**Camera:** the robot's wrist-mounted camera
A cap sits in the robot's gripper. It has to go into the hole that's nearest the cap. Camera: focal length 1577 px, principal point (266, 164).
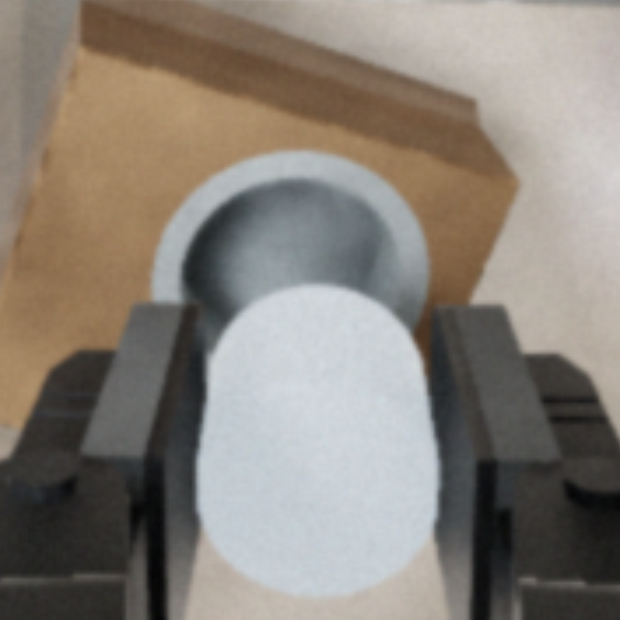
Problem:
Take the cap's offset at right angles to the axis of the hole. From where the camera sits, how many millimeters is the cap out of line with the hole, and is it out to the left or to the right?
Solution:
0.7 mm, to the left
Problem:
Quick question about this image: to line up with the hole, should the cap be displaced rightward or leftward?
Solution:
It should be displaced rightward.
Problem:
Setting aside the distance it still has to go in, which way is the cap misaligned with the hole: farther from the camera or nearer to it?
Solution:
Farther
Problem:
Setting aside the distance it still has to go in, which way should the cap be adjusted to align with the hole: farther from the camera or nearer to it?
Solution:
Nearer
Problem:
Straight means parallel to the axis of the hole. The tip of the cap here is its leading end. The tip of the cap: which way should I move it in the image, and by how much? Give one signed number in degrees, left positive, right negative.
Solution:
6°
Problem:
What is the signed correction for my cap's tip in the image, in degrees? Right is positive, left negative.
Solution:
-6°
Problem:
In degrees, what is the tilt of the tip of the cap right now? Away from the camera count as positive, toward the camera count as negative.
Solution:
+5°
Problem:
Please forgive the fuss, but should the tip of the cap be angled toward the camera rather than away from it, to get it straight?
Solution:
Yes
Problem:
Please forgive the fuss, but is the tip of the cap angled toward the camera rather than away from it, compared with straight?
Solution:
No
